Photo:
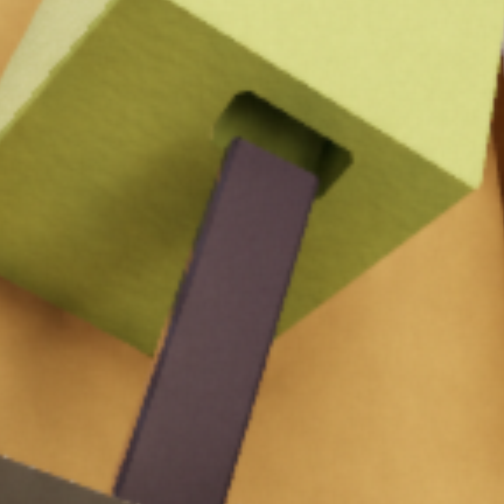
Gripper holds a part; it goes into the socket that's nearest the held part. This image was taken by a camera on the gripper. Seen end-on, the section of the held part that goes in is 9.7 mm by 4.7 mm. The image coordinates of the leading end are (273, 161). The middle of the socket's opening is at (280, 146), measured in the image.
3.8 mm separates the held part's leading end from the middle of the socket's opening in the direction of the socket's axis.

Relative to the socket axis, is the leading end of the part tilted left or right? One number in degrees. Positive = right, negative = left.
1
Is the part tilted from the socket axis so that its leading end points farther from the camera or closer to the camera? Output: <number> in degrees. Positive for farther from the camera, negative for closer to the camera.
-12
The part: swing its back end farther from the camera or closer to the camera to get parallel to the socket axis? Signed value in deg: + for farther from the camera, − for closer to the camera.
-12
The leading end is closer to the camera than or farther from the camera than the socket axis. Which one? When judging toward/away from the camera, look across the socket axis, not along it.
closer
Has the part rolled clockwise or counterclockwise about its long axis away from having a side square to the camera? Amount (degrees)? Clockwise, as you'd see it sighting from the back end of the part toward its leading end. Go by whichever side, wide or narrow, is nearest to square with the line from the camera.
clockwise, 18°
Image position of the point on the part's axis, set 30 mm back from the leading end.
(168, 486)
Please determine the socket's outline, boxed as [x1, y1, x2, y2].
[208, 92, 352, 198]
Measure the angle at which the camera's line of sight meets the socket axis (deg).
50°
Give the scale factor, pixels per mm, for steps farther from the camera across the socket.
6.8
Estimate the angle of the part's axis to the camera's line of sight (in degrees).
63°
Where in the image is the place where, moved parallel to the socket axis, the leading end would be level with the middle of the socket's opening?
(282, 130)
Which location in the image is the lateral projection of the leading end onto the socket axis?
(271, 177)
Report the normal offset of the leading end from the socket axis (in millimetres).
2.4 mm
